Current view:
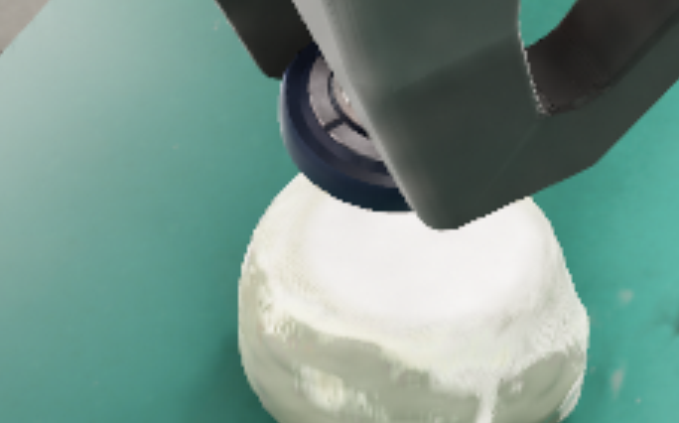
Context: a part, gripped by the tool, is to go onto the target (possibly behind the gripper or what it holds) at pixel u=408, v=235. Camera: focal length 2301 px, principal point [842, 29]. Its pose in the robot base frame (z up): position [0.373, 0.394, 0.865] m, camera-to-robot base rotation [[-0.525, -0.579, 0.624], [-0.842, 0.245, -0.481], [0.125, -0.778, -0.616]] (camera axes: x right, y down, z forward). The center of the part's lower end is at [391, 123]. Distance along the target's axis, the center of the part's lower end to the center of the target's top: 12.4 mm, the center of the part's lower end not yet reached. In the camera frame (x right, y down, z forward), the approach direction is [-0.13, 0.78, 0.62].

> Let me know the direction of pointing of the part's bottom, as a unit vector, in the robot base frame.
[0.23, 0.03, -0.97]

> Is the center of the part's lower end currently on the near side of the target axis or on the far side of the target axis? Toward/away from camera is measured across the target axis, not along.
near side

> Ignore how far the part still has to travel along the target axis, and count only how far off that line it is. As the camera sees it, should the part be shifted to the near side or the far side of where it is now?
the far side

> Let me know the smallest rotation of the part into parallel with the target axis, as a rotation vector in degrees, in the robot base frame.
[-2, 13, 0]

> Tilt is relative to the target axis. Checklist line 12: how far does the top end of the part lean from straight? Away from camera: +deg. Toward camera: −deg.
-12°

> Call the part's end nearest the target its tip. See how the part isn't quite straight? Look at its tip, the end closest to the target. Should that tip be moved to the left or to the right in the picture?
Right
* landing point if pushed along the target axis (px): [390, 247]
